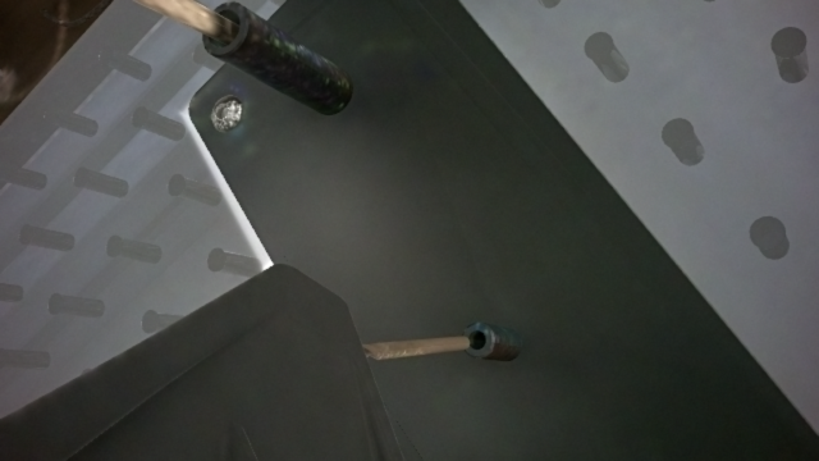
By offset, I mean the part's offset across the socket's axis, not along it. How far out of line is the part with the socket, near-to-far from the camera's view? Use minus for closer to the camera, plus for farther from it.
-2.3 mm
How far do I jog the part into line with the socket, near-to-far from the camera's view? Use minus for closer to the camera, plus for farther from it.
+2.3 mm
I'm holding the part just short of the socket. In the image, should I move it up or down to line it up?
up
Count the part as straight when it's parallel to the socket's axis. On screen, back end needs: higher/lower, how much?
Higher, 5°
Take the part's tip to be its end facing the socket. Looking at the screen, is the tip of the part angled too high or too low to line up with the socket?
Too high
